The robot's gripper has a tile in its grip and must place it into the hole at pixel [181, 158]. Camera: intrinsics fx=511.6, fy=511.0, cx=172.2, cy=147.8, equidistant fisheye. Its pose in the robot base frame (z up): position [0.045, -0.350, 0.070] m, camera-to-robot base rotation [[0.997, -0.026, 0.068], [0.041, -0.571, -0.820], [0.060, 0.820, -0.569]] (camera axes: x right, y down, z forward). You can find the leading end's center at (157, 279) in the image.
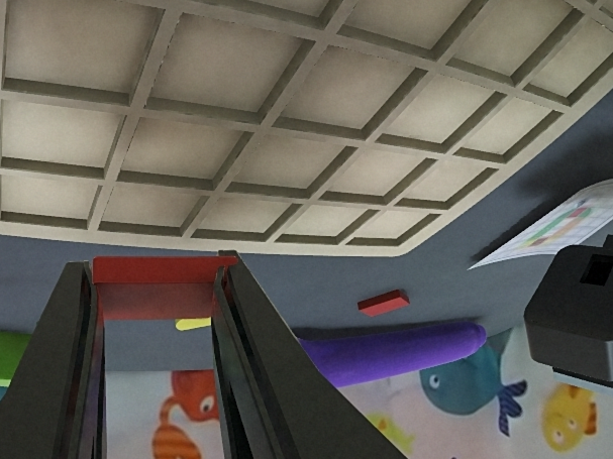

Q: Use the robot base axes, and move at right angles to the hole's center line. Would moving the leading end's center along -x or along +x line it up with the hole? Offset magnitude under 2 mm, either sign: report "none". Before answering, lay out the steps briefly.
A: Move right ≈ 6.7 mm, along [1.00, 0.07, 0.00]
Move farther from the camera ≈ 9.3 mm, along [0.07, -1.00, 0.00]
x: 6.7 × 1.0 + 9.3 × 0.07 = 7.4 mm
So: +x
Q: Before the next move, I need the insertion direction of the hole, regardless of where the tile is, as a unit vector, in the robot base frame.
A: [0.00, 0.00, -1.00]
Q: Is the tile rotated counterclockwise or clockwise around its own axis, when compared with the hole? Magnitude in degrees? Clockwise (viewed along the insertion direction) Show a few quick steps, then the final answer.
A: Across its leading end, its midline runs from (92, 279) to (221, 278)
Matched to the hole, that would run from (92, 276) to (218, 281)
So it's rolled about 8° counterclockwise
So: Counterclockwise, 8°
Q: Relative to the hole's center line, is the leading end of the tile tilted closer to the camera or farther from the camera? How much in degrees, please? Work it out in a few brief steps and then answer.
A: If it were straight, the tile would be seen about 70° from end-on
It's seen about 71° from end-on
Its back end leans 71 - 70 = 1° farther from the camera, so its leading end points closer to the camera
So: Closer, 1°
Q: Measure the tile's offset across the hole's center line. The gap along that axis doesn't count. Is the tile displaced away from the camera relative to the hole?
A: No
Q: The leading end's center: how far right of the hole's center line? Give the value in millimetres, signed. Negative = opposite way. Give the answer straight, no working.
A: -6.7
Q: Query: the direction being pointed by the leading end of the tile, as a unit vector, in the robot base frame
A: [0.00, 0.03, -1.00]
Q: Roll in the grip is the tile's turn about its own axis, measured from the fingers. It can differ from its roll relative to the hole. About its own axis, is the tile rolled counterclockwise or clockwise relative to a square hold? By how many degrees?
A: Clockwise, 7°
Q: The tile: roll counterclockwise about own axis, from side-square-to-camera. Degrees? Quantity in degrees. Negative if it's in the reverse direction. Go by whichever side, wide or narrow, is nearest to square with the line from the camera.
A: -8
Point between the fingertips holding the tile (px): (157, 286)
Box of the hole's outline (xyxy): [116, 117, 253, 190]
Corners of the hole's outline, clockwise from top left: (140, 117), (253, 132), (213, 190), (116, 180)
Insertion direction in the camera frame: [-0.06, -0.82, 0.57]
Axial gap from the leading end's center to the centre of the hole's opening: 33.7 mm
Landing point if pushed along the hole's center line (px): (151, 137)
